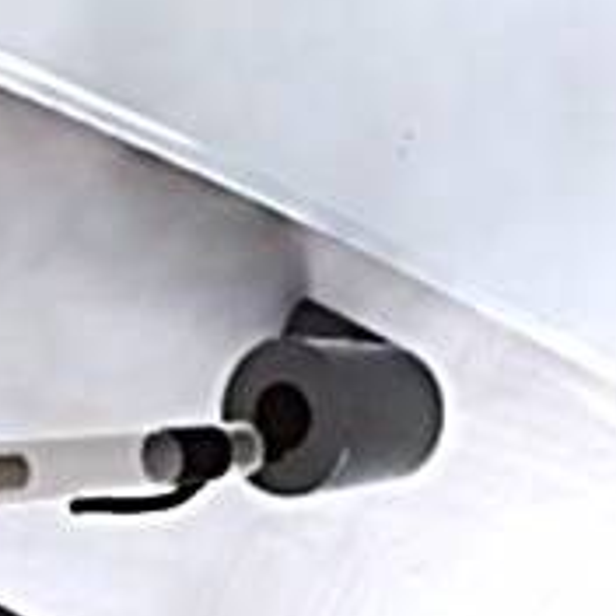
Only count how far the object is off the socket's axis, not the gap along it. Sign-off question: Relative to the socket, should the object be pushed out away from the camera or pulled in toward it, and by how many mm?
In toward the camera, 2.3 mm
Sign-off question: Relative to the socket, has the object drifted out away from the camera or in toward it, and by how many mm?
Out away from the camera, 2.3 mm
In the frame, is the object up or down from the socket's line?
It's down from the line in the frame.
